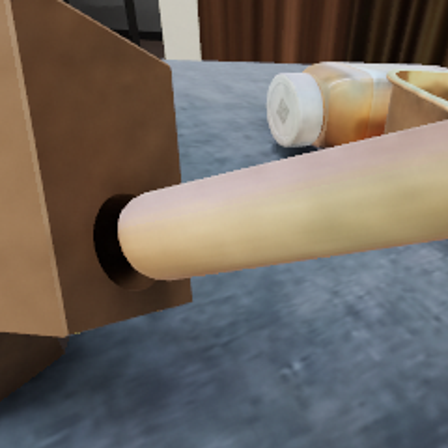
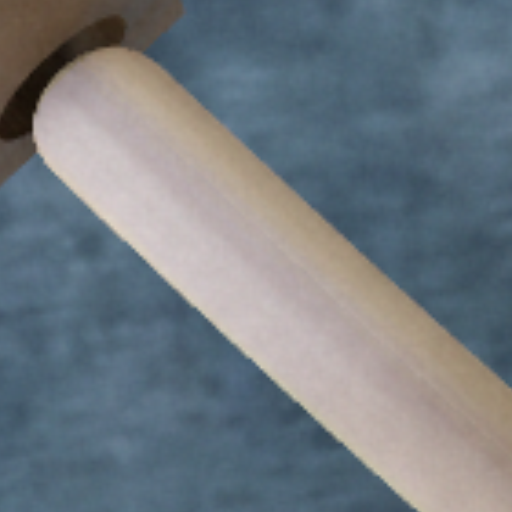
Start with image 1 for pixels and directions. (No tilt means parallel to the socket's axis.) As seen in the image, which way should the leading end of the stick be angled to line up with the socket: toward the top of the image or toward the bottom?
top
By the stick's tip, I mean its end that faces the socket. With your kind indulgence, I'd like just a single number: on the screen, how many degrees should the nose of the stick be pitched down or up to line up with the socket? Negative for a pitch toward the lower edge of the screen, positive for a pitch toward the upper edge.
+8°
